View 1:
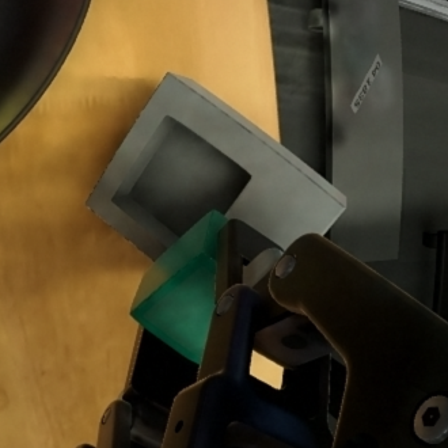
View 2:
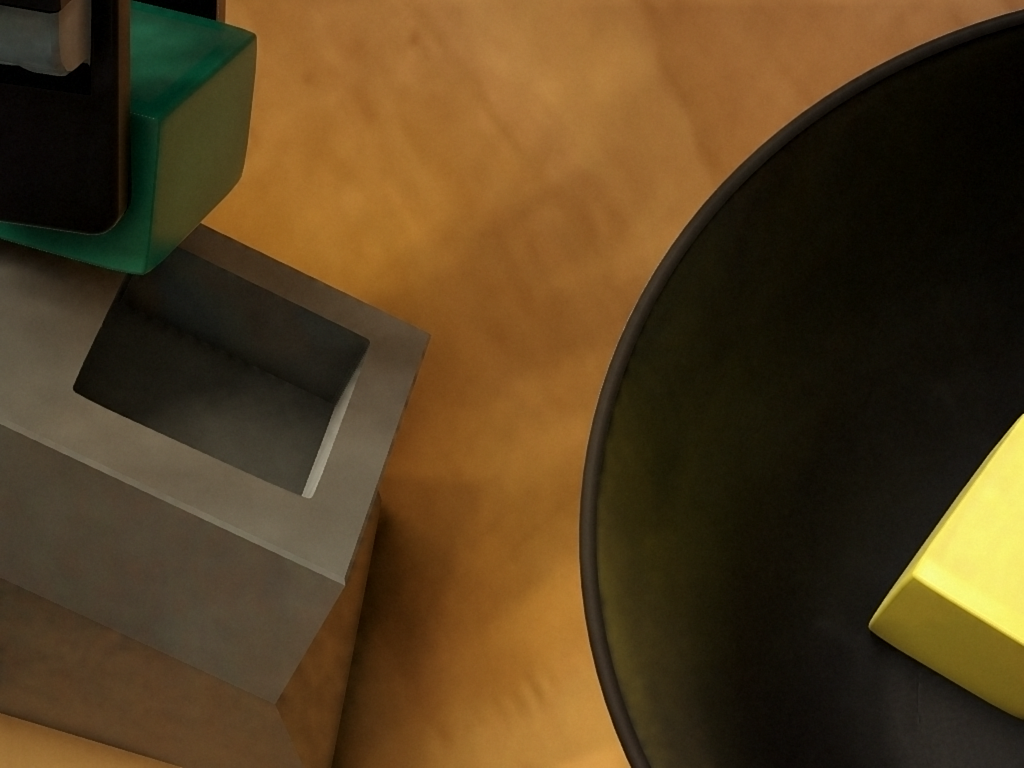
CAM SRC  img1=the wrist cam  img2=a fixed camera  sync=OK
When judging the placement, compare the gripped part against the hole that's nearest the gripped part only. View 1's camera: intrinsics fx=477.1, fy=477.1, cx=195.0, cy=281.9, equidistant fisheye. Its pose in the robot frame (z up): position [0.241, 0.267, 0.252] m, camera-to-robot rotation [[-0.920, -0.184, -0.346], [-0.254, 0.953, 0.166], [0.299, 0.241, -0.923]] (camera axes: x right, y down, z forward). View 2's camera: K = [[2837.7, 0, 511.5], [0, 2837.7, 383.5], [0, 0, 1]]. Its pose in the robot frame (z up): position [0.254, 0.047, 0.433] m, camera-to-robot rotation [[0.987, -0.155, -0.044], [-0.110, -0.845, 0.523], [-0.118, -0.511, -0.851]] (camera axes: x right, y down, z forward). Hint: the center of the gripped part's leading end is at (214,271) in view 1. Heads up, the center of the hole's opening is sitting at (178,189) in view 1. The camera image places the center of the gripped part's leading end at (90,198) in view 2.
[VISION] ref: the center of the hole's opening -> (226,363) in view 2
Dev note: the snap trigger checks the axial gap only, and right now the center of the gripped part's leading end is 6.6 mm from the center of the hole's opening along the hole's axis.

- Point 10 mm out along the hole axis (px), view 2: (251,315)
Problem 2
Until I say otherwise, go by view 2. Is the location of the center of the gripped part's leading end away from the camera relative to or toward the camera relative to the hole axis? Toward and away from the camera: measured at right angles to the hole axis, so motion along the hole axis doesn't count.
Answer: Away
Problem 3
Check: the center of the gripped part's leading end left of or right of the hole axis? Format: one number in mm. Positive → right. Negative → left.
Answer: -27.5
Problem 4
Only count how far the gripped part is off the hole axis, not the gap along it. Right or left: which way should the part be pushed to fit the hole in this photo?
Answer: It should be pushed to the right.
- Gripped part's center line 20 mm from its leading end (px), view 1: (209,307)
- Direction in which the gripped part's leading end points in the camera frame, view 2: [-0.13, 0.84, 0.52]
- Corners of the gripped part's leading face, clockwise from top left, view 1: (143,270), (215,205), (287,272), (213,327)
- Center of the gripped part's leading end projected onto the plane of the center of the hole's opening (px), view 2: (75,231)
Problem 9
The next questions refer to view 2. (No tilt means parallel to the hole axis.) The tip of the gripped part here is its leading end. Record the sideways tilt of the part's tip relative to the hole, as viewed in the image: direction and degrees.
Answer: Right, 18°
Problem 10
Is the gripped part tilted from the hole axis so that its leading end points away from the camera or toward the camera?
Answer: Toward
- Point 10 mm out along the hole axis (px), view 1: (167,192)
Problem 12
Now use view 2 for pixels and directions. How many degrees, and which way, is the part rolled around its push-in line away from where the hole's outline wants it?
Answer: 11° clockwise.
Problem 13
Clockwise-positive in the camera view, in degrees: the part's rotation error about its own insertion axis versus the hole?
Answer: 11°
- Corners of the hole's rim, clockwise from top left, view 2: (147,231), (372,339), (310,504), (67,389)
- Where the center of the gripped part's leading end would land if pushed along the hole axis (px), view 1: (219,266)
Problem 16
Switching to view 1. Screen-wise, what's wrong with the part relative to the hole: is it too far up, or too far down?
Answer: It's too far down on the screen.
